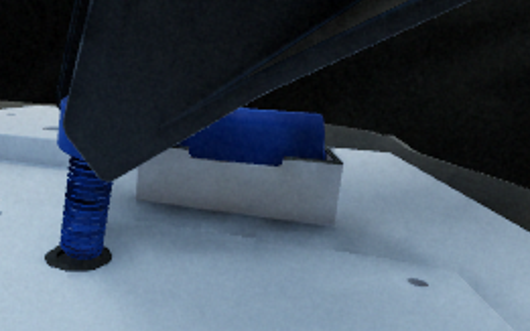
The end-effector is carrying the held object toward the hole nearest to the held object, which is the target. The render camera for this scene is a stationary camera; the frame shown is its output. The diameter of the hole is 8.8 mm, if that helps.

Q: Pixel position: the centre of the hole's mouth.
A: (79, 255)

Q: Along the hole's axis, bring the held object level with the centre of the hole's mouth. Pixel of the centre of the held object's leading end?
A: (80, 255)

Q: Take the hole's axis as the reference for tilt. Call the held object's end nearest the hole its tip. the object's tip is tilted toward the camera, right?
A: no

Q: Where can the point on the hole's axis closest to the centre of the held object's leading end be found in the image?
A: (79, 247)

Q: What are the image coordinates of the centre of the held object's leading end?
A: (81, 247)

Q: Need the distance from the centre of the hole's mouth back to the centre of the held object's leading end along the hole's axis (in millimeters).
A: 1.7 mm

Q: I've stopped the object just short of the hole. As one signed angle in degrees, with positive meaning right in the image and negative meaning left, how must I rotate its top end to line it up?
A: -5°

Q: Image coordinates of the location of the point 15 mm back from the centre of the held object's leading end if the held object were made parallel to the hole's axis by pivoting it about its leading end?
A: (82, 171)

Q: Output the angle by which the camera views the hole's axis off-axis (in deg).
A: 65°

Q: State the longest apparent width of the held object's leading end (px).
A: 44 px

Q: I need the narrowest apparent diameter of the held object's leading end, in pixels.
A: 24 px

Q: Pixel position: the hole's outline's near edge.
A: (78, 266)
